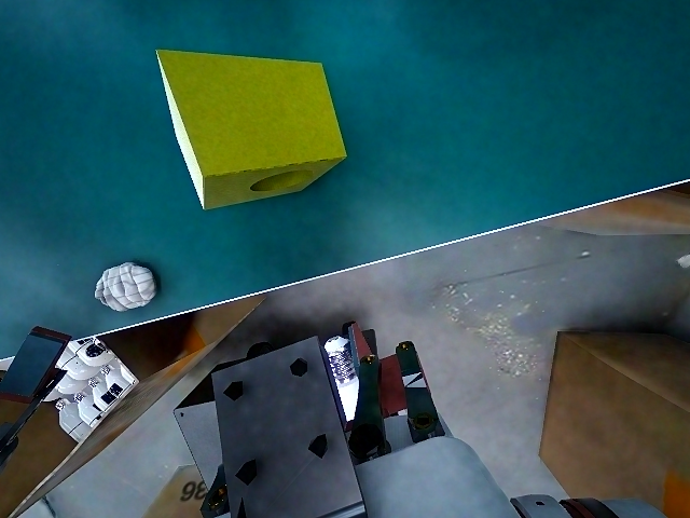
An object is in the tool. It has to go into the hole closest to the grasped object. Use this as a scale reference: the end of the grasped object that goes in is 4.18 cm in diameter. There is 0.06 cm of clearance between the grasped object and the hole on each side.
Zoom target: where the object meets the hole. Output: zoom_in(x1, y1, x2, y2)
zoom_in(110, 90, 520, 500)
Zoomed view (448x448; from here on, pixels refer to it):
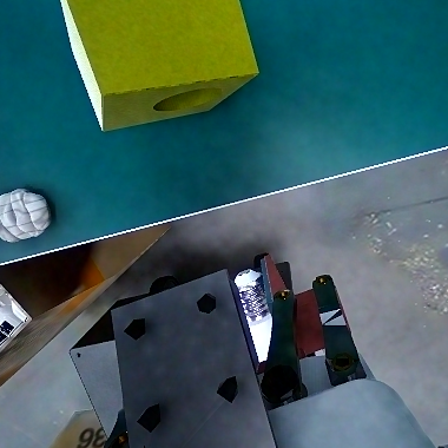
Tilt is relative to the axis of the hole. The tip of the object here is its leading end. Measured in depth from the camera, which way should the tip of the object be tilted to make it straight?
Toward the camera
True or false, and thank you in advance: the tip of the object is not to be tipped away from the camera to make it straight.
True
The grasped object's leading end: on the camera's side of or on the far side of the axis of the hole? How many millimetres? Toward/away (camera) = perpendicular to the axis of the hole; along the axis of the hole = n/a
Unclear from this view: probably between 9.0 mm to the camera's side and 5.0 mm to the far side. I'd look again from closer, or from another side.
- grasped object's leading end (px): (243, 272)
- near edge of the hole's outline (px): (186, 91)
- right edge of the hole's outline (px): (223, 91)
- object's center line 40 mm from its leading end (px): (263, 328)
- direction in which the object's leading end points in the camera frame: [-0.33, -0.94, 0.01]
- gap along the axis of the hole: 115.9 mm
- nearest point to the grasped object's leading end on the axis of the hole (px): (243, 270)
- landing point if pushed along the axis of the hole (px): (189, 99)
